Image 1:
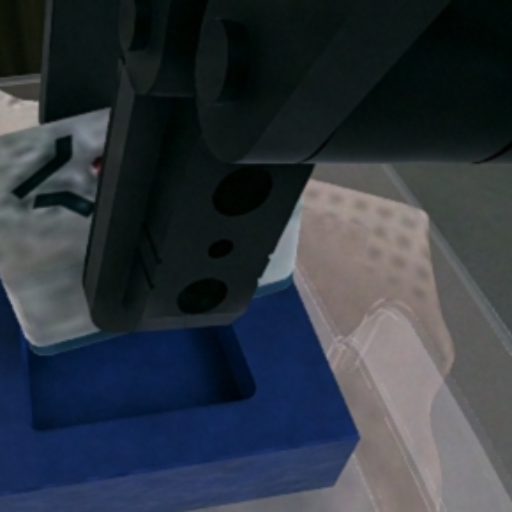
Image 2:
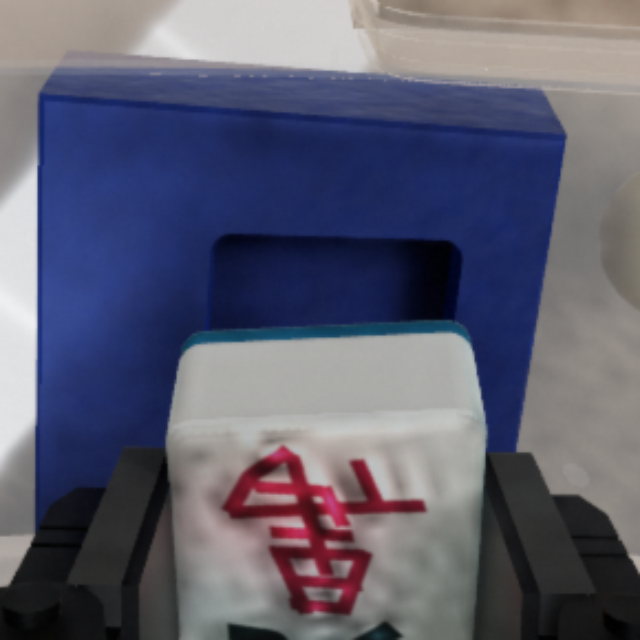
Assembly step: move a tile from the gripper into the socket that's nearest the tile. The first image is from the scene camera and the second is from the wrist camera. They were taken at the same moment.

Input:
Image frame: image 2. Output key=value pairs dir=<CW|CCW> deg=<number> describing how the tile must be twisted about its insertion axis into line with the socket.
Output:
dir=CW deg=5

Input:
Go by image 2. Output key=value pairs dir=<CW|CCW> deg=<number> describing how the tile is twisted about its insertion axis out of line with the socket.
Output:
dir=CCW deg=5

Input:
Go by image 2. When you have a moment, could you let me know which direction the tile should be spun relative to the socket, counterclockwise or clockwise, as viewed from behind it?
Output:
Clockwise

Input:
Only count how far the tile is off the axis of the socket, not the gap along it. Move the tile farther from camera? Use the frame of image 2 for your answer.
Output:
Yes

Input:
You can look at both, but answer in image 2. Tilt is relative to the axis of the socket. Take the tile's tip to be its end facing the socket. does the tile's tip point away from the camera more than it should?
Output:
no

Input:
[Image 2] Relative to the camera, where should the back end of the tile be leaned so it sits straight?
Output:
Toward the camera
